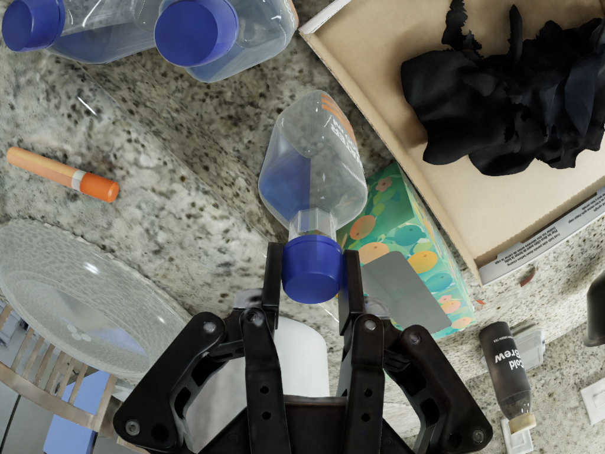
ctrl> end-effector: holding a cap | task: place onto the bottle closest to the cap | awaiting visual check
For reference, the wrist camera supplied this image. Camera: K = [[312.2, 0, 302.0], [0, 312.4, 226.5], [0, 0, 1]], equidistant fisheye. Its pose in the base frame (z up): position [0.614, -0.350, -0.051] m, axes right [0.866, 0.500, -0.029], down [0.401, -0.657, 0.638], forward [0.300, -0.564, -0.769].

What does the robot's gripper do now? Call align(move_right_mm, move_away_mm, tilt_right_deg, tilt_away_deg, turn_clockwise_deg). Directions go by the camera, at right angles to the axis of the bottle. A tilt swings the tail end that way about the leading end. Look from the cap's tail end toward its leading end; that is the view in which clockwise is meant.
align(0.5, 0.1, -1, -3, 0)
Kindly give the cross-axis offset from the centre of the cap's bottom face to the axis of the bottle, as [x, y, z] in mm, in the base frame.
[0.5, 0.2, 0.0]
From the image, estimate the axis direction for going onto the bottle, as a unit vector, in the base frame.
[0.00, 0.00, -1.00]
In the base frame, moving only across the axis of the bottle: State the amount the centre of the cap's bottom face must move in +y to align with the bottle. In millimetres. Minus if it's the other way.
0.2
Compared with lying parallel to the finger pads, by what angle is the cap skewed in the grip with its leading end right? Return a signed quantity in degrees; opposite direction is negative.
-1
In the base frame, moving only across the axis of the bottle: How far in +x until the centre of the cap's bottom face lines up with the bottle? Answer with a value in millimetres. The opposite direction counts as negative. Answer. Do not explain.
0.5
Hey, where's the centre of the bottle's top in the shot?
(312, 246)
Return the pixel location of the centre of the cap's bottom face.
(311, 255)
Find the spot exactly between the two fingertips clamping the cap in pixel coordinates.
(311, 259)
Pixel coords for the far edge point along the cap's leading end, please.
(311, 274)
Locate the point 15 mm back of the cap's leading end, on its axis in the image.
(311, 278)
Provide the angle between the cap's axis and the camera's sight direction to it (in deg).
48
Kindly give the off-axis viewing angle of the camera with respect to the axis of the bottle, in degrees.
43
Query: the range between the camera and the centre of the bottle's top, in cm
16.4 cm
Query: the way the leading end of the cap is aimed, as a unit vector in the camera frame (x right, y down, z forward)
[0.01, -0.68, 0.73]
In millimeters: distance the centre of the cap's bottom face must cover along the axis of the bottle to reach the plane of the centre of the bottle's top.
6.9 mm
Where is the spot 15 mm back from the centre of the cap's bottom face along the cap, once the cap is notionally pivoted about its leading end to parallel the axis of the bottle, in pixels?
(311, 277)
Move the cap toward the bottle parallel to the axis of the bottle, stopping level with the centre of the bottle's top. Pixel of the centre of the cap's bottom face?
(311, 246)
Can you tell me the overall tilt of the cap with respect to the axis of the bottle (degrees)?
4
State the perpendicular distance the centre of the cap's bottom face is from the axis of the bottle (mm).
0.5
